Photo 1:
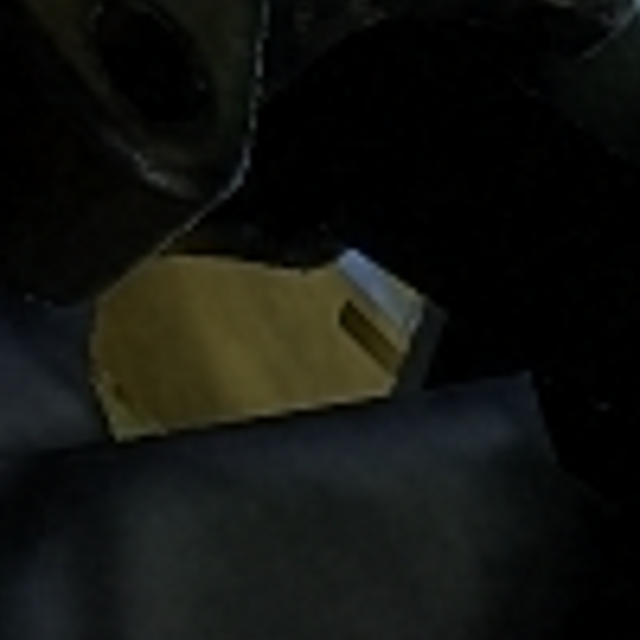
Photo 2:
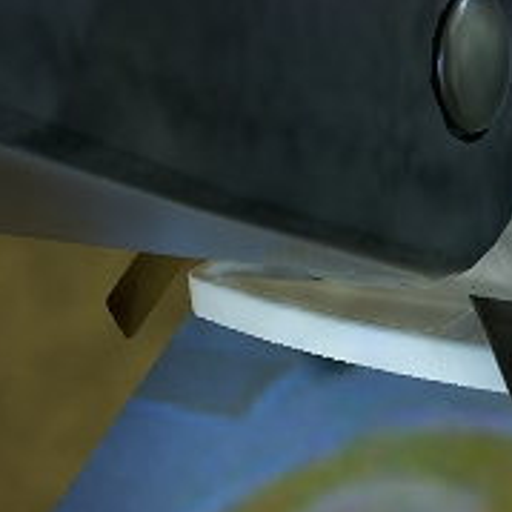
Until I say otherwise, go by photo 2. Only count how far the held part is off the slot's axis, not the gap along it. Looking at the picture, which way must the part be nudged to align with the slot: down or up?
Up

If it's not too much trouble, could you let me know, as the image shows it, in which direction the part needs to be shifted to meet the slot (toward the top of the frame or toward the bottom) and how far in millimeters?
Toward the top of the frame, 1.5 mm

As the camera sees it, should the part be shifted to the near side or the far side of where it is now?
the near side

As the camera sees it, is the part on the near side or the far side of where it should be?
the far side

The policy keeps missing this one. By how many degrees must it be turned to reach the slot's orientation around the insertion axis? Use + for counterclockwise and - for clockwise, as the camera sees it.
25°
